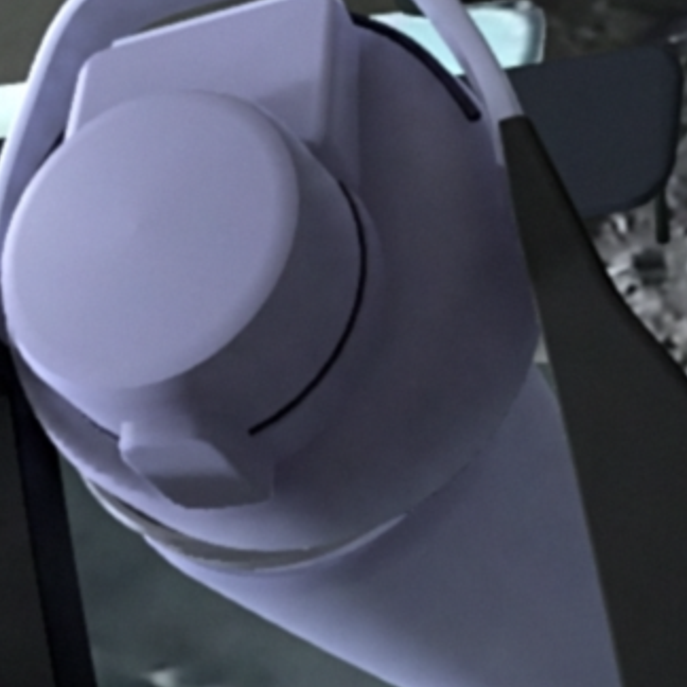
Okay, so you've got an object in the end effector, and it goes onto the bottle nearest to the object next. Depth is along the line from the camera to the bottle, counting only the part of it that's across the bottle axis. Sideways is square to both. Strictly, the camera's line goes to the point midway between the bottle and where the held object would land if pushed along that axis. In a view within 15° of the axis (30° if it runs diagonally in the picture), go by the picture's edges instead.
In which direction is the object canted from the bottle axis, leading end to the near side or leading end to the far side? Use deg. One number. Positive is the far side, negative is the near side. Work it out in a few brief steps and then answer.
Leading end at (296, 303)
30 mm back along its center line: (200, 201)
If it were straight, that would be at (194, 184)
The difference has a component of 16.7 px to the near side
At about 5.98 px/mm, that's 16.7 / 5.98 = 2.8 mm
Its rear end leans asin(2.8 / 30) = 5° that way, so its leading end points to the far side
So: 5

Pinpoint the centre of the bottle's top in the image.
(246, 337)

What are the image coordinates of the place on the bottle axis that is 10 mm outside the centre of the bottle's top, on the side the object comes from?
(215, 305)

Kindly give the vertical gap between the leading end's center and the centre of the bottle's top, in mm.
6.0 mm

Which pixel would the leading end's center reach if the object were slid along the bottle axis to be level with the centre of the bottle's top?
(313, 322)
